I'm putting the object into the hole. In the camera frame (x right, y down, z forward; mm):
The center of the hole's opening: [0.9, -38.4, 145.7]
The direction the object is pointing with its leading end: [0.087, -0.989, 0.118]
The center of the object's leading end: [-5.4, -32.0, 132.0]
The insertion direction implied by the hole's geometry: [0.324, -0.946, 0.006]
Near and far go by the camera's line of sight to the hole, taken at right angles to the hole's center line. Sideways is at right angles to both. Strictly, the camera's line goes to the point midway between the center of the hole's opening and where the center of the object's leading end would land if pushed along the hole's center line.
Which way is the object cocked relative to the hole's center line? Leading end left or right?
left

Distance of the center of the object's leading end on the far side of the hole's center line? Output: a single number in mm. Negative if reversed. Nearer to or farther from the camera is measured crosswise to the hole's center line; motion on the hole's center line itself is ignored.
-13

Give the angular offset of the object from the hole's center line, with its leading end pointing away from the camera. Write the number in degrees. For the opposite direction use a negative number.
8

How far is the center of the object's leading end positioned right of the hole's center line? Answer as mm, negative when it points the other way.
-5
